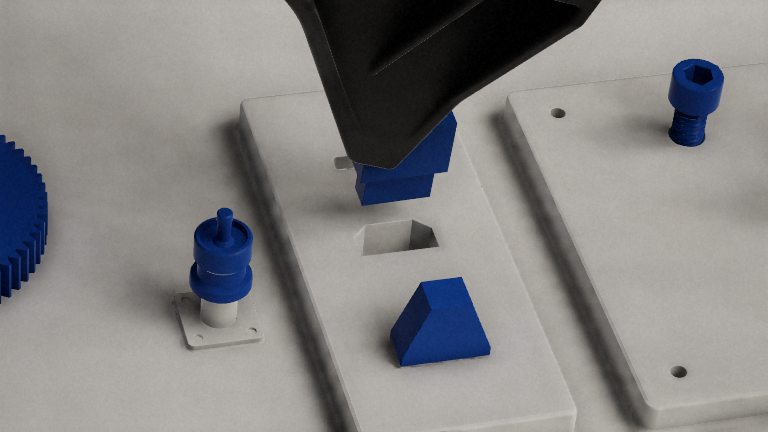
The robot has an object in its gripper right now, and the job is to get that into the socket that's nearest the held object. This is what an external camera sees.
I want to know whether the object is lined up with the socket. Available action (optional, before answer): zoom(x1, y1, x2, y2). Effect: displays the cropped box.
zoom(340, 150, 490, 300)
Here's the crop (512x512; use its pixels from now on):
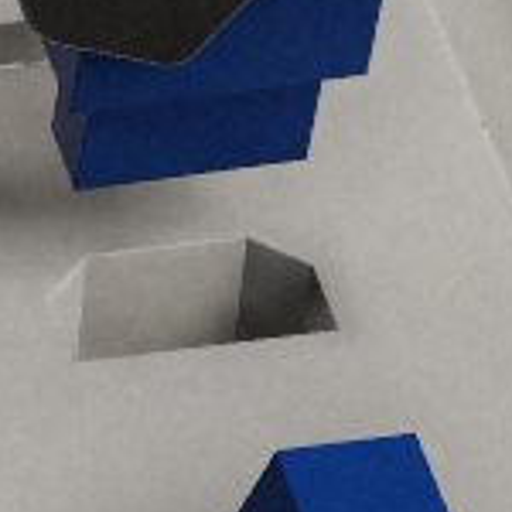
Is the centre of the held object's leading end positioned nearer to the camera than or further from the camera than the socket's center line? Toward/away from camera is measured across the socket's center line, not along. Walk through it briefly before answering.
Lower end at (175, 132), socket at (186, 294)
Gap along the axis ≈ 8.4 mm
Pushed straight in, it lands at (164, 224)
Its miss has a component of 67.8 px further from the camera
Scale that way ≈ 9.85 px/mm
Offset = 67.8 / 9.85 = 6.9 mm
Answer: further
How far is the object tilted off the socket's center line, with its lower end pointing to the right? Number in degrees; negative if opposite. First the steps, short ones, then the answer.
Lower end at (175, 132)
10 mm back along its center line: (193, 32)
If it were straight, that would be at (187, 22)
The difference has a component of 7.4 px to the right
At about 14.87 px/mm, that's 7.4 / 14.87 = 0.5 mm
Its tail end leans asin(0.5 / 10) = 3° that way, so its lower end points to the left
Answer: -3
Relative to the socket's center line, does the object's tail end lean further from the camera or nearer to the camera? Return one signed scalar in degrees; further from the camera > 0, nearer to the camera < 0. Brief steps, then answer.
Lower end at (175, 132)
10 mm back along its center line: (193, 32)
If it were straight, that would be at (187, 22)
The difference has a component of 8.8 px nearer to the camera
At about 9.74 px/mm, that's 8.8 / 9.74 = 0.9 mm
Its tail end leans asin(0.9 / 10) = 5° that way, so its lower end points further from the camera
Answer: -5
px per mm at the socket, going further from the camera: 9.9
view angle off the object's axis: 43 degrees
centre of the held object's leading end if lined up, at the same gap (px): (197, 203)
